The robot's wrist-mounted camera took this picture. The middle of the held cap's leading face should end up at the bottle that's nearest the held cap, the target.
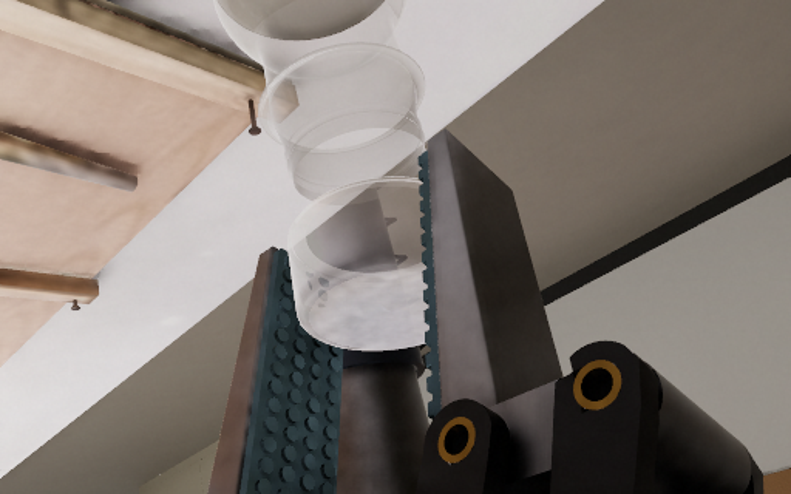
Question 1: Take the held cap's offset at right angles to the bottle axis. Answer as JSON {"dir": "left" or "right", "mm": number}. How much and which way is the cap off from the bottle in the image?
{"dir": "right", "mm": 1}

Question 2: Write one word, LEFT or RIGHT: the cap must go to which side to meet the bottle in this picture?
LEFT

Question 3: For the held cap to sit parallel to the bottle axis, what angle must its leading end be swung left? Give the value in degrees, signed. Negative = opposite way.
+6

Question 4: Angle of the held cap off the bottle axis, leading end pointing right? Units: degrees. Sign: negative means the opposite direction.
+6

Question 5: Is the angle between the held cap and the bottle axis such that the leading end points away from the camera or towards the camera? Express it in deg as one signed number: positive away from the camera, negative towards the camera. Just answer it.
+8

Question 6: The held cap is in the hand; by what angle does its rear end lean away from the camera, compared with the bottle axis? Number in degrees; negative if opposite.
-8
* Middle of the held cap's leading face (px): (382, 233)
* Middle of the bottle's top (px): (358, 158)
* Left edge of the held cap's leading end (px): (289, 249)
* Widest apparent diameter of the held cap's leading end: 189 px
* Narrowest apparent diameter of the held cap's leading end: 106 px
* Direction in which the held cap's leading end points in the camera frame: [-0.12, -0.83, 0.54]
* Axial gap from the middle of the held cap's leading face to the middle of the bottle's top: 21 mm
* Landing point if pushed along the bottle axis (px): (361, 157)
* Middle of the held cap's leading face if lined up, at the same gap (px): (378, 235)
